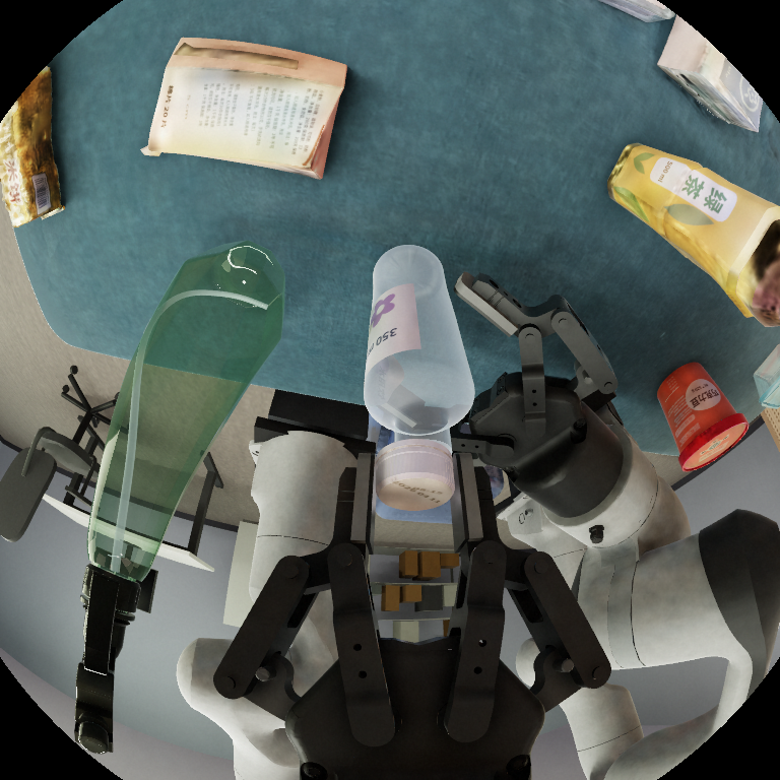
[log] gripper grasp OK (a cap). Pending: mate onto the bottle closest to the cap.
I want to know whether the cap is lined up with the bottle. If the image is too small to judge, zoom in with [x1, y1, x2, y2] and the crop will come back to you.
[330, 370, 490, 530]
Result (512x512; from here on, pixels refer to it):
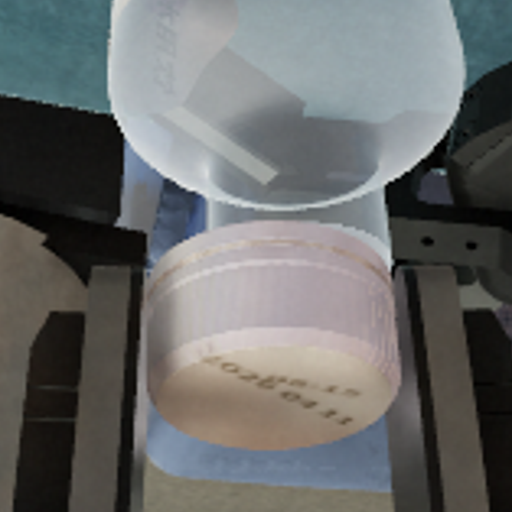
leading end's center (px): (269,291)
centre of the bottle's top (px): (300,269)
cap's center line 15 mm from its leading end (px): (271,389)
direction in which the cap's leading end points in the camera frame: [0.02, -0.71, 0.71]
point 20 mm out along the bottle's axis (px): (306,405)
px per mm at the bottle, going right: 7.3
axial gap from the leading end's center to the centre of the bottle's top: 3.3 mm
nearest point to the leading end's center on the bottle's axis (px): (301,290)
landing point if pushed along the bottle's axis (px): (268,270)
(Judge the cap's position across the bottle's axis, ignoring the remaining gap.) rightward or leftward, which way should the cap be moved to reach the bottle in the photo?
rightward
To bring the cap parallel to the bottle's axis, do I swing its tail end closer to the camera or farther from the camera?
farther
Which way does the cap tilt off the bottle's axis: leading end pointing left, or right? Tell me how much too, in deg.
0.0°
